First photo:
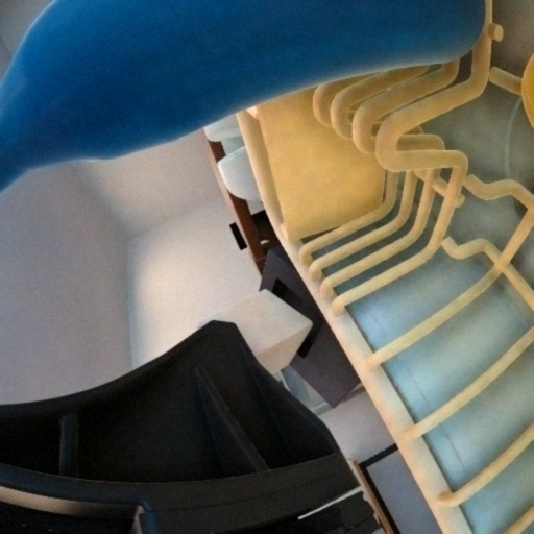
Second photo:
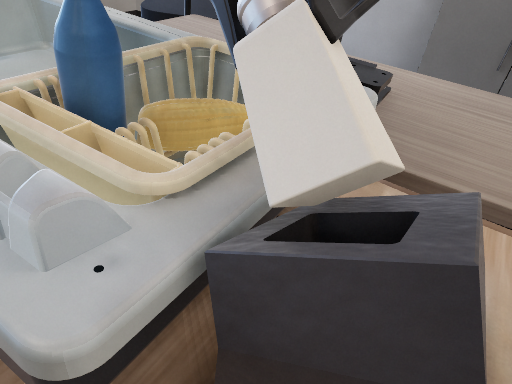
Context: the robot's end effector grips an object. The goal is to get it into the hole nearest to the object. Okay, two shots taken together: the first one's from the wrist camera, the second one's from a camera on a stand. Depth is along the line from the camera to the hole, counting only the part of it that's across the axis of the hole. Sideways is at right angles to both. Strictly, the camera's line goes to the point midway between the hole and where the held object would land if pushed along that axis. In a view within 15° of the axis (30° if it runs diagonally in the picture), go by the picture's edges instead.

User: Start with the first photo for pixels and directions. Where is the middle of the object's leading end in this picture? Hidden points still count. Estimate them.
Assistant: (276, 328)
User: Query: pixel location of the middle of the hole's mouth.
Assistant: (290, 320)
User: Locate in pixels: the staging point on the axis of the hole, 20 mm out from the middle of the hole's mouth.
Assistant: (266, 334)
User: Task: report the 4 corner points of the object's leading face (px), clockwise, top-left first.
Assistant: (265, 287), (314, 322), (287, 366), (245, 331)
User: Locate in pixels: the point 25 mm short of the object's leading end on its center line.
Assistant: (251, 342)
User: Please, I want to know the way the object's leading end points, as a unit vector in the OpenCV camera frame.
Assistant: [0.55, -0.12, 0.82]
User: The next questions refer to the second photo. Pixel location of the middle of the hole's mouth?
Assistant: (344, 225)
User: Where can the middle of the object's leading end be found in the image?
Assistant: (341, 189)
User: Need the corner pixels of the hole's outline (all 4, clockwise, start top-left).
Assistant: (259, 240), (311, 213), (420, 211), (398, 244)
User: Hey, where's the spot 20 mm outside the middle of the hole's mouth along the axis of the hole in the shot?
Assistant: (338, 163)
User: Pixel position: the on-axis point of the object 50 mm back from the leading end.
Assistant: (290, 53)
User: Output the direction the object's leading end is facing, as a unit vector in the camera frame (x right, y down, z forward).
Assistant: [0.31, 0.94, -0.17]
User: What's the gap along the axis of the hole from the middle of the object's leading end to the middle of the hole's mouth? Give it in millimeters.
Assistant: 11.6 mm
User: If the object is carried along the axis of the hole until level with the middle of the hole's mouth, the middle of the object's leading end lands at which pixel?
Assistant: (345, 225)
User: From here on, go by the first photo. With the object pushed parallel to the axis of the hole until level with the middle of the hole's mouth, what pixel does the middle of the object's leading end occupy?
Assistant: (290, 320)
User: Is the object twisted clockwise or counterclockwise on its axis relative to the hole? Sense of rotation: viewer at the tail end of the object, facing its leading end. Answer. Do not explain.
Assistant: counterclockwise
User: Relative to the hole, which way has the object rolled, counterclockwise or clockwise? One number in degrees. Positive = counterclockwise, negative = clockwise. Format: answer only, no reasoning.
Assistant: +2
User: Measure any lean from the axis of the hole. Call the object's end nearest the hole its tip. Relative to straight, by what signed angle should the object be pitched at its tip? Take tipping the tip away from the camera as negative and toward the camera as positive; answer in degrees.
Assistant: +20°
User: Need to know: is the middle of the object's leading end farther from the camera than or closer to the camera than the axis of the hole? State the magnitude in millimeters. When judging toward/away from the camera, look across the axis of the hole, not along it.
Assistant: farther, 0.3 mm
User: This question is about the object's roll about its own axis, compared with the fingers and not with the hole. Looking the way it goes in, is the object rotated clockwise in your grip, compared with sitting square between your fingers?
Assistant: No
